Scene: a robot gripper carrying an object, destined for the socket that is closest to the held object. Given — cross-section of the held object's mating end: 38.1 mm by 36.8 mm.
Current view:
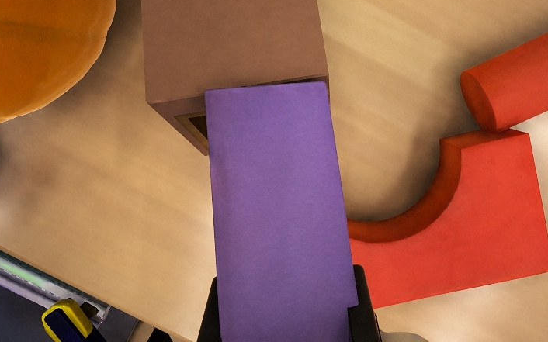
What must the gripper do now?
Twist the object 11 deg counterclockwise, as seen from its rear end. Move the object 5.8 mm left and 24.9 mm away from the camera. Then slide it straight in.
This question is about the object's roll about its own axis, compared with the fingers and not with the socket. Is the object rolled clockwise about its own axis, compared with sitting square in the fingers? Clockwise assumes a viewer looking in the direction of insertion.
Yes
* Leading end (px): [263, 108]
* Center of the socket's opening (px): [249, 127]
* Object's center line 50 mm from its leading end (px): [280, 259]
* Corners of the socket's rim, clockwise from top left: [186, 118], [292, 101], [301, 135], [215, 148]
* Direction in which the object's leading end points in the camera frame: [-0.12, -0.95, 0.28]
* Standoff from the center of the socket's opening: 2.7 mm
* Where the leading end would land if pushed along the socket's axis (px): [262, 101]
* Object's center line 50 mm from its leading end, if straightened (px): [281, 259]
